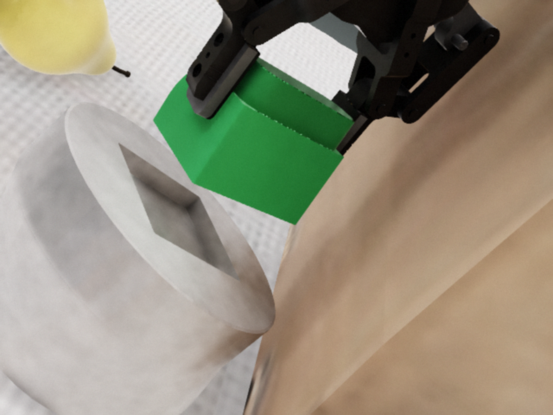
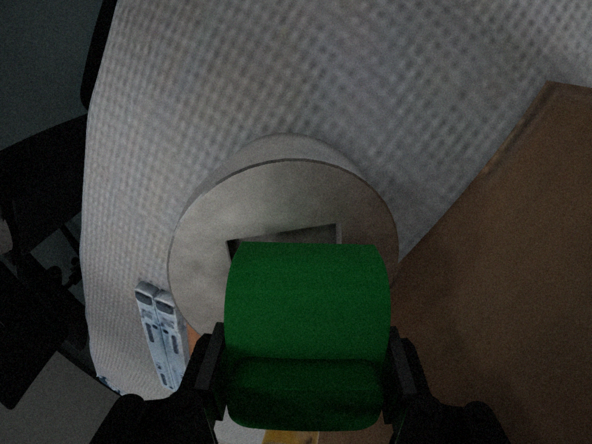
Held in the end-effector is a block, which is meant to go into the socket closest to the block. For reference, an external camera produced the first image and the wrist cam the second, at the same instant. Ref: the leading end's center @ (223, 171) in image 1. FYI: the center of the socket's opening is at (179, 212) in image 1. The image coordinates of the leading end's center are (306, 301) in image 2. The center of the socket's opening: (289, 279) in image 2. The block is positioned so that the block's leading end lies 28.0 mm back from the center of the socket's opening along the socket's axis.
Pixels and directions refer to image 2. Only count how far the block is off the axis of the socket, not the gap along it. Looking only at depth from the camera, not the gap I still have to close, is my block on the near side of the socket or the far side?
It's on the near side.

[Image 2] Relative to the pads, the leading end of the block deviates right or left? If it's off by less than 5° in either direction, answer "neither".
neither

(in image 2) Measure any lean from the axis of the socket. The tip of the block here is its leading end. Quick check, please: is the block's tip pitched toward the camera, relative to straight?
No

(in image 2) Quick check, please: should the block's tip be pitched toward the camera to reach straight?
Yes

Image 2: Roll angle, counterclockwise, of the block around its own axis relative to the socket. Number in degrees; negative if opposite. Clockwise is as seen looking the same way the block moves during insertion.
-6

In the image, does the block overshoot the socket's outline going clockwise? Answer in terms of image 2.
Yes.

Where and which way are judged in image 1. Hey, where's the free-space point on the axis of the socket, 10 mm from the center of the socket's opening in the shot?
(195, 199)

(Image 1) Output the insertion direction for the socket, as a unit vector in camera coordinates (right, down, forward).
[-0.75, 0.63, 0.20]

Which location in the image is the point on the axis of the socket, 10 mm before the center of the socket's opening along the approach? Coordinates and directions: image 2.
(292, 290)

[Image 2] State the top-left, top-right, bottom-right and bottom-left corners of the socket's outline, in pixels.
(224, 240), (341, 222), (341, 309), (245, 327)

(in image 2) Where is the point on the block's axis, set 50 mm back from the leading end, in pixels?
(306, 374)

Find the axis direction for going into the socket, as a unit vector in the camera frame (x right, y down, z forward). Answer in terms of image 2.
[-0.20, -0.40, 0.89]

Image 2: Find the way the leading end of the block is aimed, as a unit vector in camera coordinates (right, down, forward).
[0.03, -0.29, 0.96]

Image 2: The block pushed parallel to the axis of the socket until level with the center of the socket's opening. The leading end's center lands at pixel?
(295, 271)

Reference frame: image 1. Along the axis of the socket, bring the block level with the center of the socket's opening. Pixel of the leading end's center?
(181, 208)

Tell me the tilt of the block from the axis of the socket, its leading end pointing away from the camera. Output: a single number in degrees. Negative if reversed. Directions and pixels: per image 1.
3
